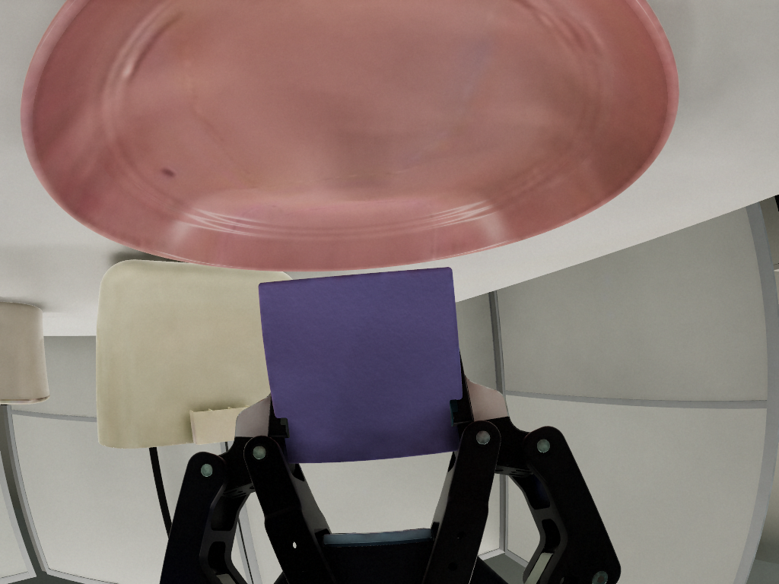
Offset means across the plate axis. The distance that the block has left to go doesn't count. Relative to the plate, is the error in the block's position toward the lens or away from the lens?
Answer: Away from the lens
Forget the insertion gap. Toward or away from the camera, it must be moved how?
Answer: Toward the camera
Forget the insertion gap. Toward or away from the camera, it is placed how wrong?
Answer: Too far away from the camera
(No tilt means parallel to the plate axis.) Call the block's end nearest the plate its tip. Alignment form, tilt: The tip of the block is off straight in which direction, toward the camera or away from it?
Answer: The tip is off straight by 9° toward the camera.
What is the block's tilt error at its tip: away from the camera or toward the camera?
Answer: The tip is off by 9° toward the camera.
